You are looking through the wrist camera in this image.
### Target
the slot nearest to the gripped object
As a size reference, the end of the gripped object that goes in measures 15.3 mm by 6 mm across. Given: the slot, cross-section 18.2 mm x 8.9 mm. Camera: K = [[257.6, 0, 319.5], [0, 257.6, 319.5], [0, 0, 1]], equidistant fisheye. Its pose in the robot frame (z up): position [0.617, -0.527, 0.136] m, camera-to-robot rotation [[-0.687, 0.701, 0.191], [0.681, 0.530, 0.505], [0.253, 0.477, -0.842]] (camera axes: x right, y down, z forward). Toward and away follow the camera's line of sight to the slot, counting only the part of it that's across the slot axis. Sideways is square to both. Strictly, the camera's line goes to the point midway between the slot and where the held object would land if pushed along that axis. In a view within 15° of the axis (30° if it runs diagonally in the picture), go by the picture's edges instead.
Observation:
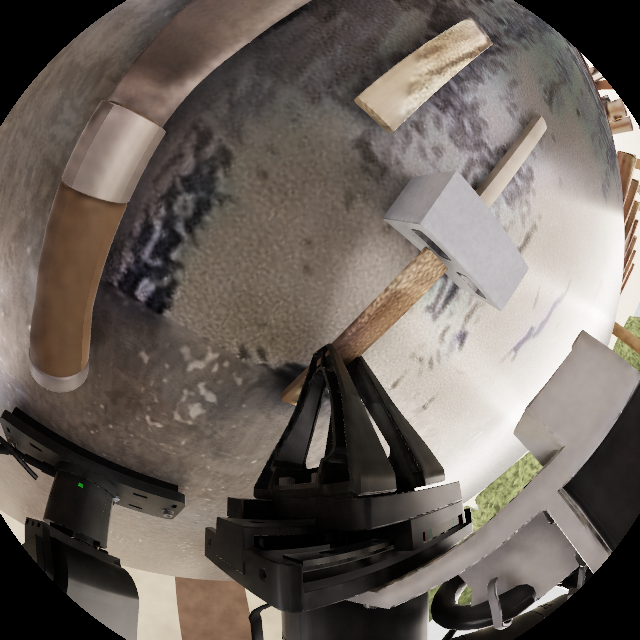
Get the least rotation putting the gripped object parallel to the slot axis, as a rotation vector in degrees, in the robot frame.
[2, -12, 0]

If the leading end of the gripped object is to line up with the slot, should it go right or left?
Left

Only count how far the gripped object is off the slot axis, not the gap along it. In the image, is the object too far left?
No

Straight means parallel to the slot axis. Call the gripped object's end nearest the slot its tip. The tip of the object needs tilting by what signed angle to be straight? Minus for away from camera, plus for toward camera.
-9.4°

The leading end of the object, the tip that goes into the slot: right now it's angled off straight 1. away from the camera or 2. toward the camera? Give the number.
2

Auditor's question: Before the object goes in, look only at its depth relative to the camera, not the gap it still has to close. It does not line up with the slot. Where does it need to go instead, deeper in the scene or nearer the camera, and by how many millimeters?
Nearer the camera, 5 mm

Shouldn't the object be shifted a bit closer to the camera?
Yes

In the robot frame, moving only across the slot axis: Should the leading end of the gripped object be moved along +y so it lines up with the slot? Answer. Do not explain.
No

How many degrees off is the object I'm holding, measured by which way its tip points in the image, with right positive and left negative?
7.6°

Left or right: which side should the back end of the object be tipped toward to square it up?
Right

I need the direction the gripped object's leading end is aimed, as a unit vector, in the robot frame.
[-0.96, -0.17, 0.21]
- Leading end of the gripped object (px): (437, 257)
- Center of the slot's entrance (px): (432, 244)
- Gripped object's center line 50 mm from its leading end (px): (363, 333)
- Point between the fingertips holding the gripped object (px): (337, 353)
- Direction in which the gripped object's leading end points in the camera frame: [0.60, -0.67, -0.45]
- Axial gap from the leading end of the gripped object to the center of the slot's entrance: 2 mm
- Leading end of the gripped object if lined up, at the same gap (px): (429, 249)
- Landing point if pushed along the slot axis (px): (440, 253)
